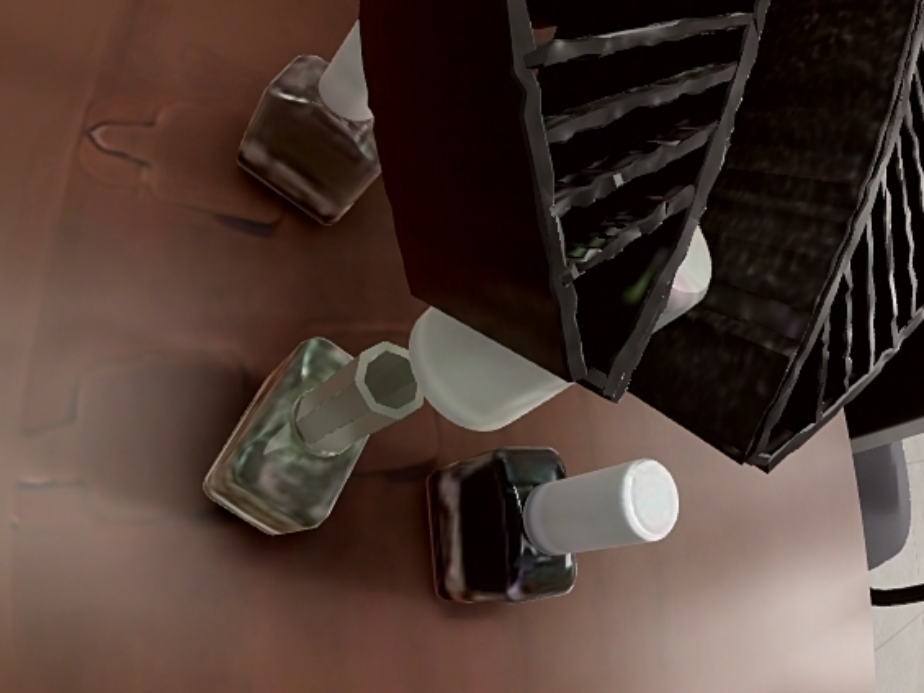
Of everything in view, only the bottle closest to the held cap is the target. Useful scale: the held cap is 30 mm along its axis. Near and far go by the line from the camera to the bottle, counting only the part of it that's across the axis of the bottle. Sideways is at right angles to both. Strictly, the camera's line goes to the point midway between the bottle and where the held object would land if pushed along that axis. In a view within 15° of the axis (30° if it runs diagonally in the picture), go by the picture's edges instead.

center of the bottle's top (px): (391, 380)
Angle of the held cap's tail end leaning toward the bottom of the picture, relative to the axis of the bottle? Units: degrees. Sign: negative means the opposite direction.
-6
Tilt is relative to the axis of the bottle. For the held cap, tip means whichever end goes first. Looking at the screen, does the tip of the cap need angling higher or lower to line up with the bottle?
Higher
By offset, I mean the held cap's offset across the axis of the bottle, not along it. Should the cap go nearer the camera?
No
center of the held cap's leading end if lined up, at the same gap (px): (479, 325)
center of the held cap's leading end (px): (469, 365)
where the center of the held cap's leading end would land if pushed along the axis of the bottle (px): (382, 413)
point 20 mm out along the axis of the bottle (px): (463, 334)
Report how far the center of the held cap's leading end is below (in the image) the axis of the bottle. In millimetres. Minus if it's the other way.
3.6
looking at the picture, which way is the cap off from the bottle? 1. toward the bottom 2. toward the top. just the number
1
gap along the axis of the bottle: 23.4 mm
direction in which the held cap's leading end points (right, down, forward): [-0.49, 0.44, 0.75]
